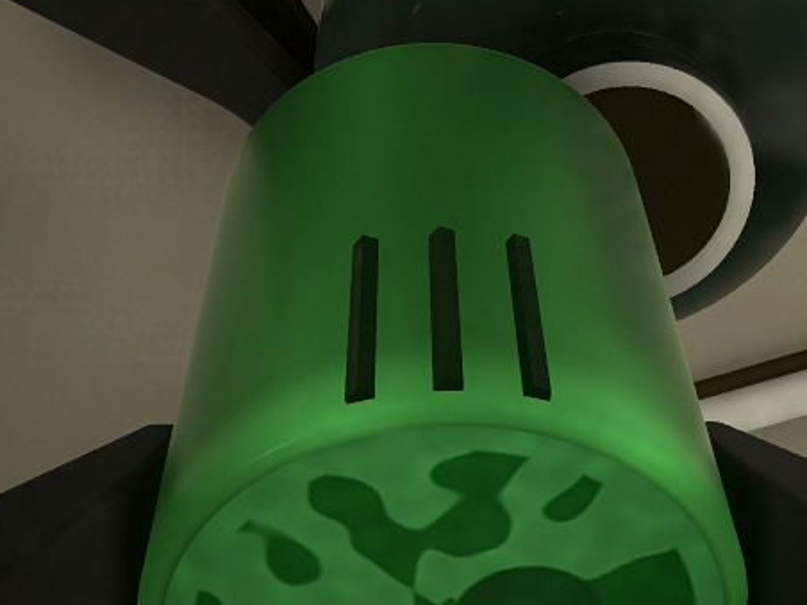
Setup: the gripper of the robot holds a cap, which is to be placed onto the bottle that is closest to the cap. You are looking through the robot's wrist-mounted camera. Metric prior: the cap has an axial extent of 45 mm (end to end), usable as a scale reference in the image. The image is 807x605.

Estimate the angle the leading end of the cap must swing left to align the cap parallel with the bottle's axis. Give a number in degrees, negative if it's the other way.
2
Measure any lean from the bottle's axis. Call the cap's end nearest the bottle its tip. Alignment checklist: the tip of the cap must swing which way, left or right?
left
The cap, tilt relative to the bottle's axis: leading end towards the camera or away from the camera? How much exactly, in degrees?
8 degrees towards
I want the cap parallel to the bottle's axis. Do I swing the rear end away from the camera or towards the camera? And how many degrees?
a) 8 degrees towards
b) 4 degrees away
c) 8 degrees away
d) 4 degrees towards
a
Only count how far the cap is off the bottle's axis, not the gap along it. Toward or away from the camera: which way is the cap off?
Toward the camera
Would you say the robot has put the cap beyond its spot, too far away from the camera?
No
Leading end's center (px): (432, 229)
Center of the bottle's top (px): (624, 193)
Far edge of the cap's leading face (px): (477, 386)
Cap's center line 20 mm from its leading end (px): (437, 373)
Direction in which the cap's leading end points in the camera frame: [-0.06, -0.51, 0.86]
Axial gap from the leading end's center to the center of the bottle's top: 7.3 mm
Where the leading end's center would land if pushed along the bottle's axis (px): (430, 196)
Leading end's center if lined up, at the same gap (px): (637, 225)
